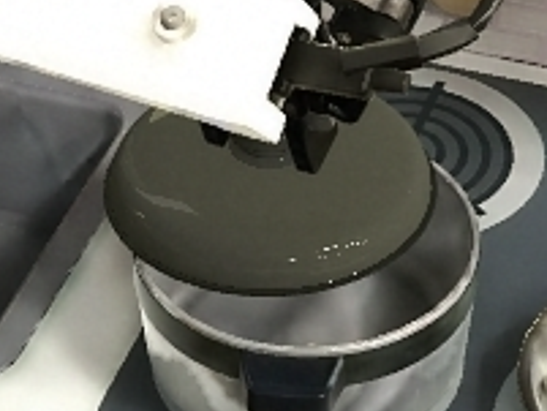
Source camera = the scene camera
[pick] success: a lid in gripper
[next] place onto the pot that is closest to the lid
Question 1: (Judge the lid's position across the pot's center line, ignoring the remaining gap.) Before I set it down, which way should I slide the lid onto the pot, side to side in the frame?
Right
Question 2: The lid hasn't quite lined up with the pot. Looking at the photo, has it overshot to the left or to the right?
It has overshot to the left.
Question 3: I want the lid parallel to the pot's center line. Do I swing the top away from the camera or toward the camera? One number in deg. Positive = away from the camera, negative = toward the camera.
-1
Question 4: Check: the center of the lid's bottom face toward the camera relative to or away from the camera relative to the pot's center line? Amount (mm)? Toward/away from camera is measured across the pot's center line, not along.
Away, 20.9 mm
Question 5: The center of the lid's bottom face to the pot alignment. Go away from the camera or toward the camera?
Toward
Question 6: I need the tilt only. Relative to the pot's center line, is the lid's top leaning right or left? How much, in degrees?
0°
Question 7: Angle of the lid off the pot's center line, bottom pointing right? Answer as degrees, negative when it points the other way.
0
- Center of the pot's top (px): [307, 230]
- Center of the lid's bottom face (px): [271, 189]
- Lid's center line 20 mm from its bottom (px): [270, 145]
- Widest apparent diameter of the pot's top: 347 px
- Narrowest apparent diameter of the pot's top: 228 px
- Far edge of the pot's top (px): [305, 122]
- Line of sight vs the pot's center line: 49°
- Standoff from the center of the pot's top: 1.9 mm
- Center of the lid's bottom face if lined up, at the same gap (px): [307, 226]
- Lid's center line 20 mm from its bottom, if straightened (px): [270, 146]
